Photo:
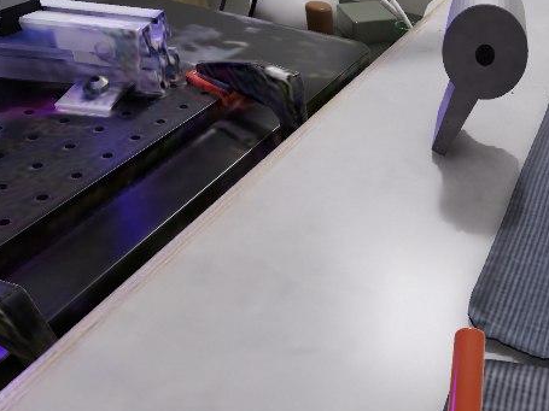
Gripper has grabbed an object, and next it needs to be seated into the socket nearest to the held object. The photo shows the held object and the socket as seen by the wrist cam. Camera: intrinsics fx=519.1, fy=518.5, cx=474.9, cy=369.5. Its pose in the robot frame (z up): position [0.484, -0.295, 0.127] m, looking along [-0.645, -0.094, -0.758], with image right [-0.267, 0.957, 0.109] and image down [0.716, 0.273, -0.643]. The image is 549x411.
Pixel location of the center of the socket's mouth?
x=485, y=55
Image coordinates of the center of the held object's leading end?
x=469, y=335
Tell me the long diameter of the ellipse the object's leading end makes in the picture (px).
31 px
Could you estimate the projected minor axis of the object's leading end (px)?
17 px
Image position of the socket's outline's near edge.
x=485, y=44
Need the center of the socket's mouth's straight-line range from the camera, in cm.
34.5 cm
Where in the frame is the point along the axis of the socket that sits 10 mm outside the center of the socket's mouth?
x=484, y=61
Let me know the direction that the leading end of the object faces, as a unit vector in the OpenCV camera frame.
[0.05, -0.86, 0.50]
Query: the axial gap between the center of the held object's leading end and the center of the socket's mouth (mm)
228.5 mm
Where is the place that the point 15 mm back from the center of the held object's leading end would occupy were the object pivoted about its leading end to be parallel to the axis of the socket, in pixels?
x=467, y=378
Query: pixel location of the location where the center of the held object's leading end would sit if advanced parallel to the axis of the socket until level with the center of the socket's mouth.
x=485, y=42
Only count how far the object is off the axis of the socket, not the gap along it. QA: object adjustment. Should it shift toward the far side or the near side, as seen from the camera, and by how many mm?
Far side, 6.3 mm
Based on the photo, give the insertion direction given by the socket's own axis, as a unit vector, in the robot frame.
[-0.97, -0.24, 0.00]
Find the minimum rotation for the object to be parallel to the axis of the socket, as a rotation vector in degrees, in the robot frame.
[2, -10, 0]
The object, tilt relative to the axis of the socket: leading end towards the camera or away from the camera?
Towards
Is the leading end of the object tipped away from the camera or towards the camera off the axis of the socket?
Towards
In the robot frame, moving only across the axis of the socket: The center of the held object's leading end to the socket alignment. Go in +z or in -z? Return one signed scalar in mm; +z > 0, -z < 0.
-6.3
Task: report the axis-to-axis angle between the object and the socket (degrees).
10 degrees
